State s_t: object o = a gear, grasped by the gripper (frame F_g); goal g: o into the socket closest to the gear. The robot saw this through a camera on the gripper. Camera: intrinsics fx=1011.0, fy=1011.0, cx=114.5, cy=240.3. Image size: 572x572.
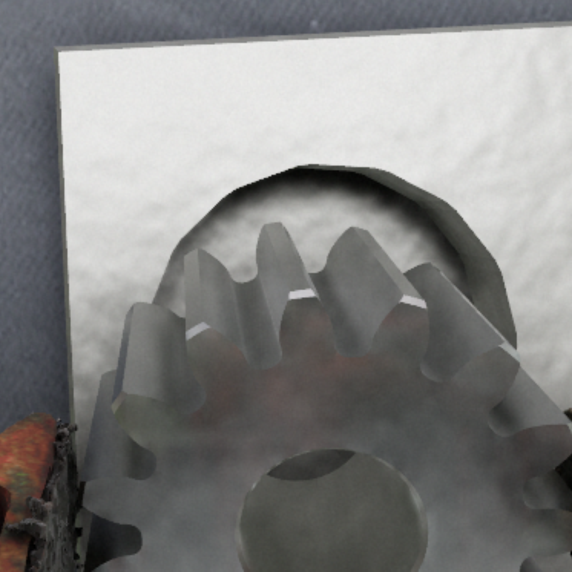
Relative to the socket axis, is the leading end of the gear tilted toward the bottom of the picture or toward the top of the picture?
Up
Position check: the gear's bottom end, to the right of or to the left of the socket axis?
Left
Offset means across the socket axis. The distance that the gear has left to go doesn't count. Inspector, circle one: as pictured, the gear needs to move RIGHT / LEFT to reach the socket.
Right
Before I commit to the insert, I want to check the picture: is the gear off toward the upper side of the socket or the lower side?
It's off toward the lower side in the picture.
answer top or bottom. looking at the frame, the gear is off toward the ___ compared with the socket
bottom
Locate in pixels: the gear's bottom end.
(296, 413)
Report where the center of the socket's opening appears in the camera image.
(329, 346)
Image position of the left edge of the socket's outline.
(145, 345)
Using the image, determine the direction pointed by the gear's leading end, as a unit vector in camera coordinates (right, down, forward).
[0.06, -0.24, 0.97]
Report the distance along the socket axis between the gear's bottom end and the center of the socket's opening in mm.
Can't tell exactly when looking along the axis: about 4 to 17 mm. A side view would settle it.
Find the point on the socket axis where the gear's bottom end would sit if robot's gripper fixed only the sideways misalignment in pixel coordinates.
(349, 364)
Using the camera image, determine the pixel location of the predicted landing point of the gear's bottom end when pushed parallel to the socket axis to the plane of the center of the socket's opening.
(282, 391)
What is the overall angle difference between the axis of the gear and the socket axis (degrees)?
11 deg
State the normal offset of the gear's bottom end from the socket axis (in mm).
7.7 mm
